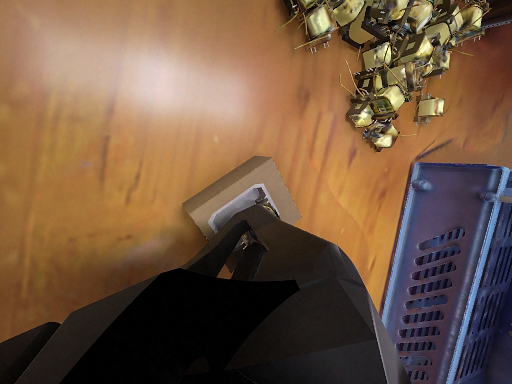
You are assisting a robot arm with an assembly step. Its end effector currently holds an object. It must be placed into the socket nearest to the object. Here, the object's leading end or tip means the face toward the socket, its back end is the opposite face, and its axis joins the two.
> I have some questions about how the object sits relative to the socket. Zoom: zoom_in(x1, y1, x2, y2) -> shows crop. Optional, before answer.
zoom_in(200, 160, 320, 280)
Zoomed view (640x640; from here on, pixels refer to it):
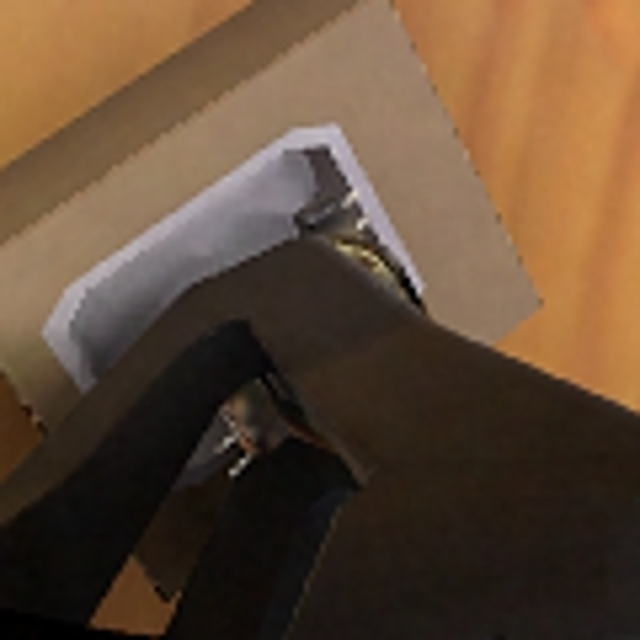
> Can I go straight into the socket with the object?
Not yet. Tilt the object's back end 8 degrees left and 5 degrees down in the image, pivoting on its leading end. Move the object 2 mm left. Then guide it straight in.
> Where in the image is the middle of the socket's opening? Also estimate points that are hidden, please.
x=245, y=308
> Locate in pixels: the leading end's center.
x=286, y=326
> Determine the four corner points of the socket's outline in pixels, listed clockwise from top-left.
x=53, y=313, x=318, y=128, x=414, y=303, x=172, y=488
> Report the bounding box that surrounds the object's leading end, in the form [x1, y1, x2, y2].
[138, 174, 415, 483]
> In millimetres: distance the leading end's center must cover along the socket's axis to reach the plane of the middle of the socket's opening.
5 mm
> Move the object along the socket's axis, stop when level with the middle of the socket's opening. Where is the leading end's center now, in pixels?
x=265, y=312
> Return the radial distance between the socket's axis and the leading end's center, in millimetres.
2 mm
